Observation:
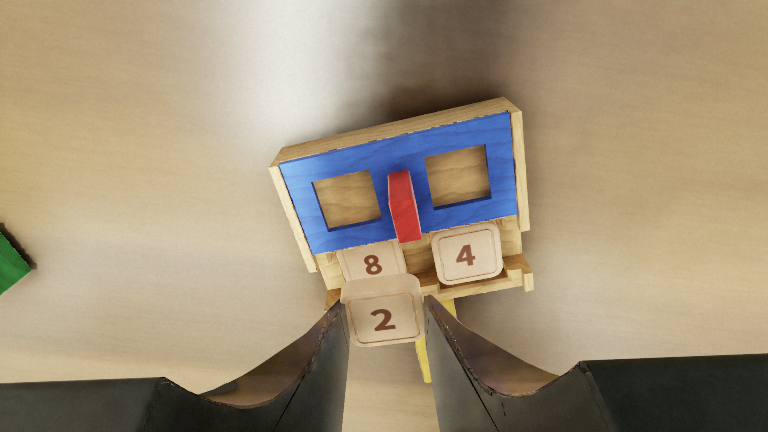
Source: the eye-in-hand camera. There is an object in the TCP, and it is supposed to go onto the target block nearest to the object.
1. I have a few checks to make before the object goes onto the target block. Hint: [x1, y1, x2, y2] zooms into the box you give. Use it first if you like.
[270, 170, 450, 350]
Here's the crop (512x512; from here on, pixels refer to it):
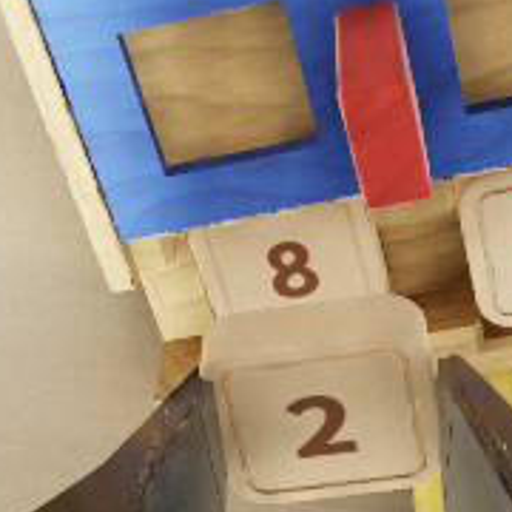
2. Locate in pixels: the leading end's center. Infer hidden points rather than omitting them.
(324, 380)
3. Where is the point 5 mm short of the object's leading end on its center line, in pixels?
(325, 409)
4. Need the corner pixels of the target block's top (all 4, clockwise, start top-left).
(176, 212), (359, 174), (397, 322), (226, 355)
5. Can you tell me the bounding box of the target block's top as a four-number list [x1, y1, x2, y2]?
[176, 174, 397, 355]
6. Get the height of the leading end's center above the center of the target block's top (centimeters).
3.22
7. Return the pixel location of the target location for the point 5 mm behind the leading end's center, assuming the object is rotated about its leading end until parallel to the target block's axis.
(324, 407)
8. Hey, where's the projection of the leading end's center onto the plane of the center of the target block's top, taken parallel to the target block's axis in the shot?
(323, 240)
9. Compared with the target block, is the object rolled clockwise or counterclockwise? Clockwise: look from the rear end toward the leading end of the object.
Clockwise
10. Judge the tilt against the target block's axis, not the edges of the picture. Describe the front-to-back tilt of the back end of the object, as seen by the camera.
Leaning away from the camera
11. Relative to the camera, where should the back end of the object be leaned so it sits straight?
Toward the camera
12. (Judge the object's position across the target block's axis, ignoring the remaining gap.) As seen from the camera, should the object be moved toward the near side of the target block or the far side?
far
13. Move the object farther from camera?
Yes
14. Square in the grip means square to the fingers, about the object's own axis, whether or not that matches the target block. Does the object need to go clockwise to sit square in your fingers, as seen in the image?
Yes
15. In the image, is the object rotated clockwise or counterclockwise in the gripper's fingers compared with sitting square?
counterclockwise
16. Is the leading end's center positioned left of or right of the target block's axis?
Right
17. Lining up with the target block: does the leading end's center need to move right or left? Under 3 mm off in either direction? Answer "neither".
Left
